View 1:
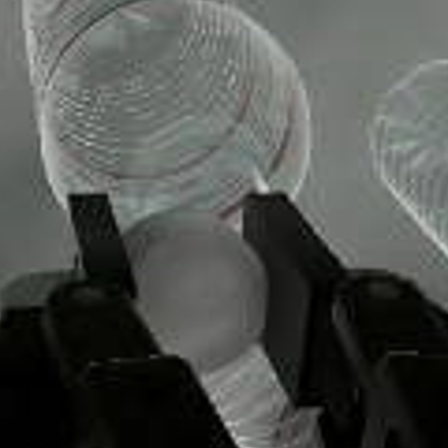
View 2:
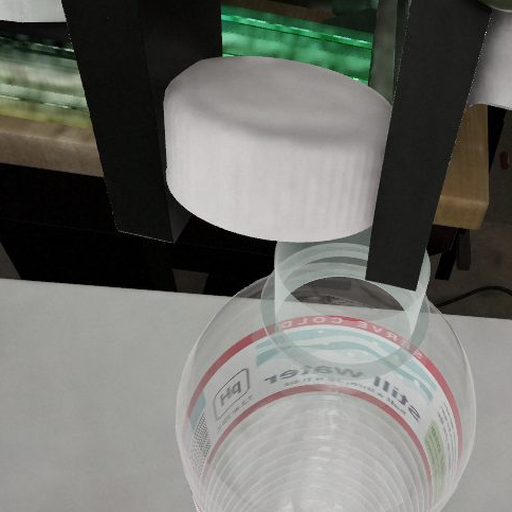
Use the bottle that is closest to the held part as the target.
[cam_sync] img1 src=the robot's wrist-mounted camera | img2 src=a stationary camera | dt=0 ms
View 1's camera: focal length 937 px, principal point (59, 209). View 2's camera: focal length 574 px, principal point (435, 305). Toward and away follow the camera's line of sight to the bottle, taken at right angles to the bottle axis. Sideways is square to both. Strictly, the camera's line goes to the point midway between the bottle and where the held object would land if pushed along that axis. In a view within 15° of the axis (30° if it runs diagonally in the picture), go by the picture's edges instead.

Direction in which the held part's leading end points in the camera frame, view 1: [-0.07, -0.24, 0.97]
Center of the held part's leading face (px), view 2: (283, 180)
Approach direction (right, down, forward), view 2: [-0.21, 0.61, 0.76]
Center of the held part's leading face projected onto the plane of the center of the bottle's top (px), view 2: (282, 302)
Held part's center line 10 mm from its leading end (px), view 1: (190, 303)
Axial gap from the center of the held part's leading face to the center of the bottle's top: 26 mm
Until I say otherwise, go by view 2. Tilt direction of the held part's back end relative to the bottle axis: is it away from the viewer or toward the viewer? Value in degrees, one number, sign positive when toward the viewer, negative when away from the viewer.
-12.2
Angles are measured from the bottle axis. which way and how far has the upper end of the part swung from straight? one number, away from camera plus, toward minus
+12.2°
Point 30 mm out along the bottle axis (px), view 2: (370, 160)
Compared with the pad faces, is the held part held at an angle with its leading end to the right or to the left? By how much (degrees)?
0.0°
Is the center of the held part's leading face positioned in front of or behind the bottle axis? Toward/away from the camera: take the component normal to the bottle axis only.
In front
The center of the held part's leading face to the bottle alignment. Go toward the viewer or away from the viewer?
Away
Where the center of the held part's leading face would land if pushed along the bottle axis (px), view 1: (154, 217)
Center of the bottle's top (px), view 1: (207, 204)
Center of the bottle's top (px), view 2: (348, 303)
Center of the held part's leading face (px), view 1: (179, 284)
